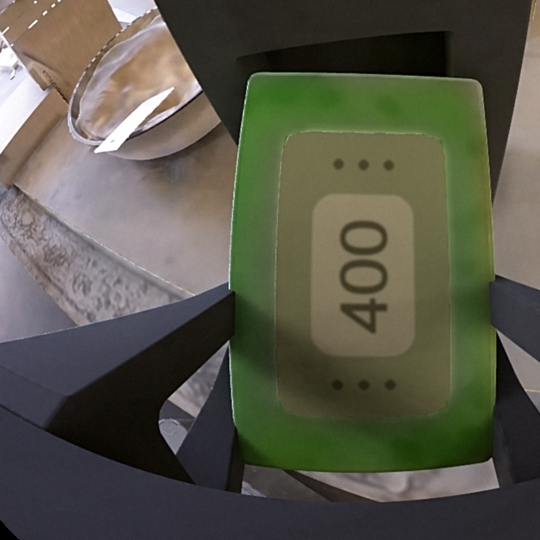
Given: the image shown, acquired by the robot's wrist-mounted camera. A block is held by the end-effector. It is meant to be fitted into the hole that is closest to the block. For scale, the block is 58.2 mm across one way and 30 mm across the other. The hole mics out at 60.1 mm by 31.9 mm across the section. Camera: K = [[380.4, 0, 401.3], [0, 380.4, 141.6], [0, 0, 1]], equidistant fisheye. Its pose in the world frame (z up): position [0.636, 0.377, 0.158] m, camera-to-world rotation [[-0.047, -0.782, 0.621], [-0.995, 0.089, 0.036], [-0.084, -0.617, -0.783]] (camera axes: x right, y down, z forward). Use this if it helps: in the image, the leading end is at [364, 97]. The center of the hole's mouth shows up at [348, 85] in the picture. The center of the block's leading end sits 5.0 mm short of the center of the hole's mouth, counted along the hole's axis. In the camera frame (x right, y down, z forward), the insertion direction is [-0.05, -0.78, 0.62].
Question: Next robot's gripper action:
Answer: Tilt the block's rear end 20° toward the viewer, pivoting on its leading end. Twist it 10° anticlockwise, as seen from its rear end. Shift the block 5 mm to the left. Then slide it straight in.
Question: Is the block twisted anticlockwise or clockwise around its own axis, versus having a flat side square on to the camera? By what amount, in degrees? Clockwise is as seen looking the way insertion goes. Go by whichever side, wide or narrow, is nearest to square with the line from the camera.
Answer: 0°
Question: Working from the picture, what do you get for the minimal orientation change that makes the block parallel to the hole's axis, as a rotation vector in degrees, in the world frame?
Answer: [0, 20, 4]
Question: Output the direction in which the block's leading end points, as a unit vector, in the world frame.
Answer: [0.94, -0.06, 0.34]
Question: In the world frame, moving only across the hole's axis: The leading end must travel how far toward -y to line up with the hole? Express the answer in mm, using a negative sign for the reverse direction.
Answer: -5
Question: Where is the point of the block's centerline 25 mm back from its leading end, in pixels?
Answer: [362, 187]
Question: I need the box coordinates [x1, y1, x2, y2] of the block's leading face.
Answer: [249, 70, 482, 120]
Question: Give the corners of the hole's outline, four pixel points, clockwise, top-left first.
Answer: [232, 57], [454, 29], [453, 113], [269, 131]
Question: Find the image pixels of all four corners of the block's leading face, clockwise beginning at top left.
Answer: [249, 70], [482, 77], [454, 120], [272, 115]
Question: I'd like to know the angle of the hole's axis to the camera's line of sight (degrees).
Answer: 43
